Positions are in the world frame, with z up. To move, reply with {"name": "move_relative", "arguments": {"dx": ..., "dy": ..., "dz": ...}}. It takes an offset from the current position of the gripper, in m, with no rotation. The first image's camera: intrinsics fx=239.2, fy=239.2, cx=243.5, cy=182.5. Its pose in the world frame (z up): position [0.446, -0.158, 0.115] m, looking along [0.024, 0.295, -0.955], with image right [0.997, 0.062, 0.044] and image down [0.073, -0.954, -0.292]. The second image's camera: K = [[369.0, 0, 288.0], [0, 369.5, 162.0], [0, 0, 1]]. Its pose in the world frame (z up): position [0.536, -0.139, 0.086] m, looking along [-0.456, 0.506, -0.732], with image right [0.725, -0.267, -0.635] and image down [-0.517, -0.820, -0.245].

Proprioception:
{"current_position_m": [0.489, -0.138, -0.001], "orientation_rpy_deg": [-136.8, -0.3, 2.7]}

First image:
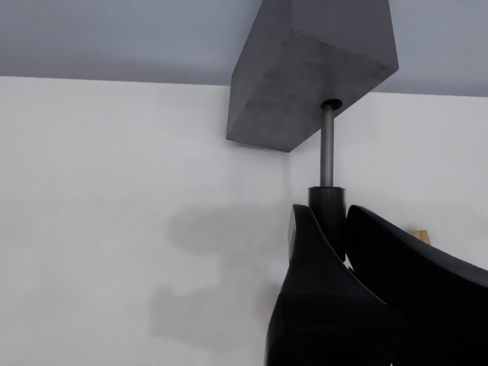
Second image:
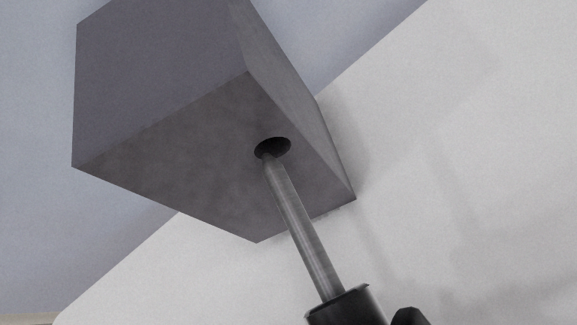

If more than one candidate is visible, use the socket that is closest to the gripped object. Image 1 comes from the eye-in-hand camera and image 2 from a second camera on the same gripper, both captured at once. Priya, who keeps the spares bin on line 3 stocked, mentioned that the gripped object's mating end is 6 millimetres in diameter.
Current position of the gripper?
[0.489, -0.138, -0.001]

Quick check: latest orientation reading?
[-136.8, -0.3, 2.7]

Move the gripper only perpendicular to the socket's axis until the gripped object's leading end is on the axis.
{"name": "move_relative", "arguments": {"dx": 0.002, "dy": 0.000, "dz": -0.001}}
